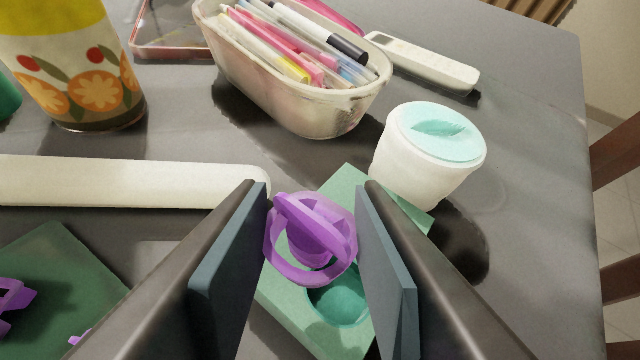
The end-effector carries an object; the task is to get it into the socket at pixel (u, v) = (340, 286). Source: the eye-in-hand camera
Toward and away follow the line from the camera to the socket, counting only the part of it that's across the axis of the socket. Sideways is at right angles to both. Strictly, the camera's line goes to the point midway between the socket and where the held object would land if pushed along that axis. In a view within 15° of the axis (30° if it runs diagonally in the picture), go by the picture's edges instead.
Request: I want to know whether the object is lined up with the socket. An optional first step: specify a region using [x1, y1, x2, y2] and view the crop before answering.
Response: [220, 100, 480, 360]
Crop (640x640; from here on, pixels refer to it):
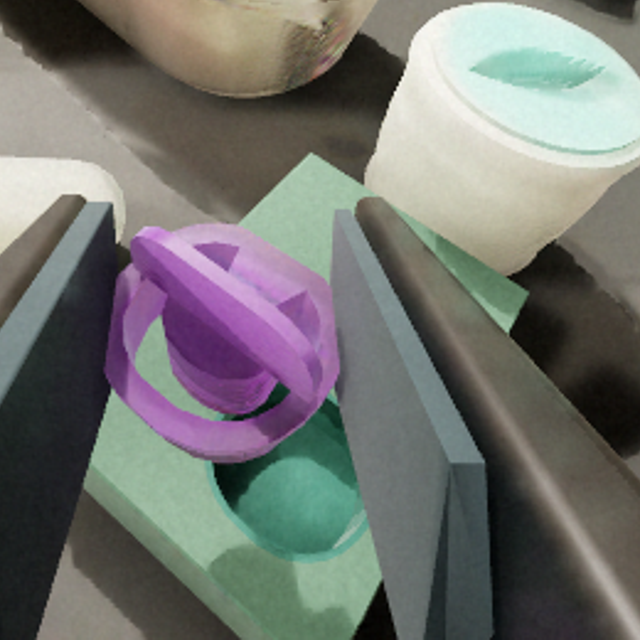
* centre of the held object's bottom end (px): (222, 362)
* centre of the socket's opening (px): (296, 458)
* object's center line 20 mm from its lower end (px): (221, 287)
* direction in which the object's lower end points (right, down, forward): [-0.02, 0.61, 0.79]
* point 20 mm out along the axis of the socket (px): (323, 420)
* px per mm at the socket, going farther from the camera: 5.6
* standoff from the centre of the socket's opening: 34.8 mm
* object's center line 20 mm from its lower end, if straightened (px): (244, 287)
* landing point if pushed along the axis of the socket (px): (199, 441)

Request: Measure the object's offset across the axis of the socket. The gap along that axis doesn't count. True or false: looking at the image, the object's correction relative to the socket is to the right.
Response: True

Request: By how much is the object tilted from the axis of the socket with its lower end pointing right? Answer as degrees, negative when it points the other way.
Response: 6.0

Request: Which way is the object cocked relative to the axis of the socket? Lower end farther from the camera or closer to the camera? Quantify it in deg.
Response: farther, 3.9°
